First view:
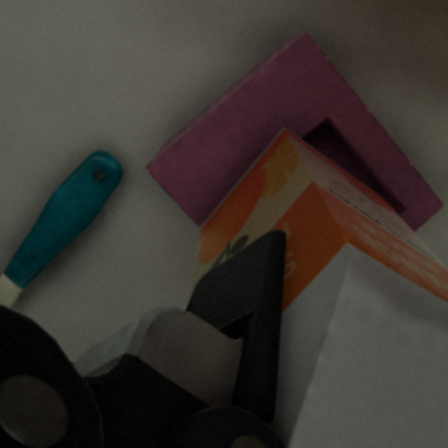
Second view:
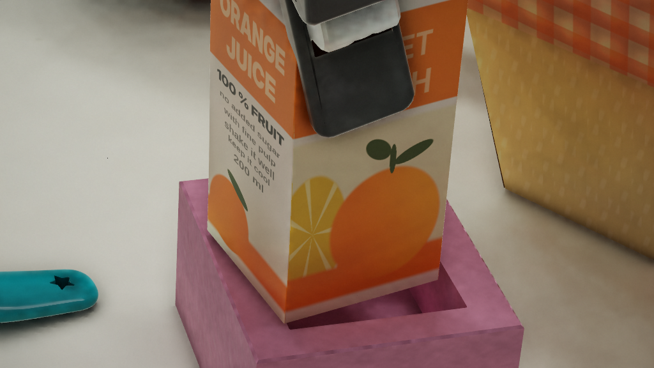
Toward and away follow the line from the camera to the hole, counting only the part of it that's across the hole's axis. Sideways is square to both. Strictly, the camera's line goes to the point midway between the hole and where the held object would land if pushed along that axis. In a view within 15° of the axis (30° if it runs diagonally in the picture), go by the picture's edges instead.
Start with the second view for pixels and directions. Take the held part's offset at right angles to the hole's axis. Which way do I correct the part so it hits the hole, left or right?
right
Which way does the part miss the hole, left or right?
left
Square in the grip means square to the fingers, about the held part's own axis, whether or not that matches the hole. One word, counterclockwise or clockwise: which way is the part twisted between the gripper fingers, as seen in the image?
counterclockwise
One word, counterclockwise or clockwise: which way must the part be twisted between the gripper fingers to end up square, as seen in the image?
clockwise
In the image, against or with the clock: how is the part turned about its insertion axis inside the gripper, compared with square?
against the clock
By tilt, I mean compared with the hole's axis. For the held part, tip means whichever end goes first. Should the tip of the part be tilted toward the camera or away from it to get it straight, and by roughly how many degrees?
Toward the camera, 2°
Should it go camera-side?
Yes.
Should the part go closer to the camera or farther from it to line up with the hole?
Closer
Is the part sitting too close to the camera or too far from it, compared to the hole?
Too far
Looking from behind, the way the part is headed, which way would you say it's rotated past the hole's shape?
Counterclockwise.
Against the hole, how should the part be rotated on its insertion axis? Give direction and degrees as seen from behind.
Clockwise 12°
